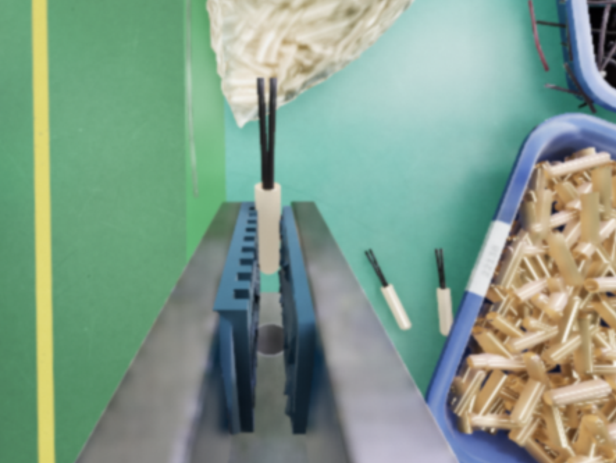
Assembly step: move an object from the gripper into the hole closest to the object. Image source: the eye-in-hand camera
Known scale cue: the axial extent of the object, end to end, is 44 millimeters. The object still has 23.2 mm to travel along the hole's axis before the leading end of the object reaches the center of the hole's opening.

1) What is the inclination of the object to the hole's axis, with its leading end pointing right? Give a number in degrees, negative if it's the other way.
-1

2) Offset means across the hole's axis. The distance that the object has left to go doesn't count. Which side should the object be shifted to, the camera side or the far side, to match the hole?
The camera side, 2.9 mm.

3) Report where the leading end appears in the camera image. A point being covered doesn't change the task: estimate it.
[268, 269]

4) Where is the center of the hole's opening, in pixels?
[270, 338]

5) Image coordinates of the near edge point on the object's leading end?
[268, 276]

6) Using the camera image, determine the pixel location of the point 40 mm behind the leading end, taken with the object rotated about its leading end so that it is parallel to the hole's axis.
[262, 99]

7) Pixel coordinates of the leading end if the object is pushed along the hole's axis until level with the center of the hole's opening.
[270, 331]

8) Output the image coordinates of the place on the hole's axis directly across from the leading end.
[267, 276]
